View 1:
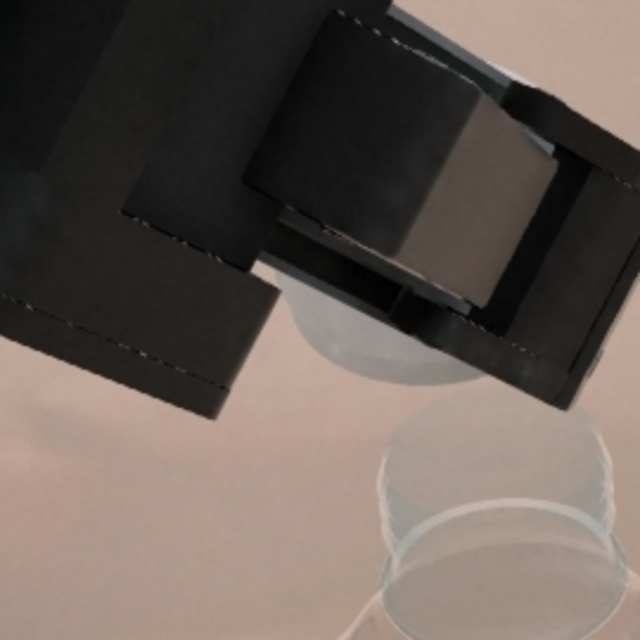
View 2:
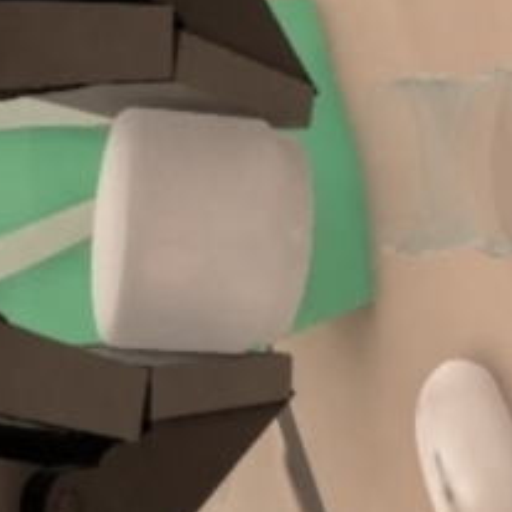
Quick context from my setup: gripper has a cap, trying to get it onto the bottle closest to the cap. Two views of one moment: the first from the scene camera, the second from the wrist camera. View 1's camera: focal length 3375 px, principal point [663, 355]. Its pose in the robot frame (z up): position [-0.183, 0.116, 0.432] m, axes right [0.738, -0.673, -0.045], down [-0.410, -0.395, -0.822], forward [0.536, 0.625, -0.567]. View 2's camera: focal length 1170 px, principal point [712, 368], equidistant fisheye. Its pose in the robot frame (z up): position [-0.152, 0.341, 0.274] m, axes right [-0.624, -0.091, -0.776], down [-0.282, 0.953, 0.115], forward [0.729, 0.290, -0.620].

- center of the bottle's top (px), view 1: [493, 466]
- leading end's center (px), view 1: [419, 305]
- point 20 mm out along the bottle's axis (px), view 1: [480, 321]
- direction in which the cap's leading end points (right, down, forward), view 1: [-0.08, 0.78, 0.63]
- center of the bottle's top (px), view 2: [397, 165]
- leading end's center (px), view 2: [279, 238]
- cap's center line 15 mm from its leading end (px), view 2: [176, 230]
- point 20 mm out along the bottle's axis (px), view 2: [266, 171]
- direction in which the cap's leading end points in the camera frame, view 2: [0.78, 0.03, 0.63]
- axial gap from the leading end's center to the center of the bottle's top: 18.5 mm
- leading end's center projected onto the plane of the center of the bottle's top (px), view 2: [399, 229]
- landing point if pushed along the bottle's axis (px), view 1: [433, 438]
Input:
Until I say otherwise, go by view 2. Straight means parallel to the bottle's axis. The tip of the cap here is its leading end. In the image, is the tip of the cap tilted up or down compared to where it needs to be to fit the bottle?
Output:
down
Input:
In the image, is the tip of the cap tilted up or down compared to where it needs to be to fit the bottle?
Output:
down
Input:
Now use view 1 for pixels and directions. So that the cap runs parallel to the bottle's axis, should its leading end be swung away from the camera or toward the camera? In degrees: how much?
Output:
5.0° toward
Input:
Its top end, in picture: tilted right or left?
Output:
right
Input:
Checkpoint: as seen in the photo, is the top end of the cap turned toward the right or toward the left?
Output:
right
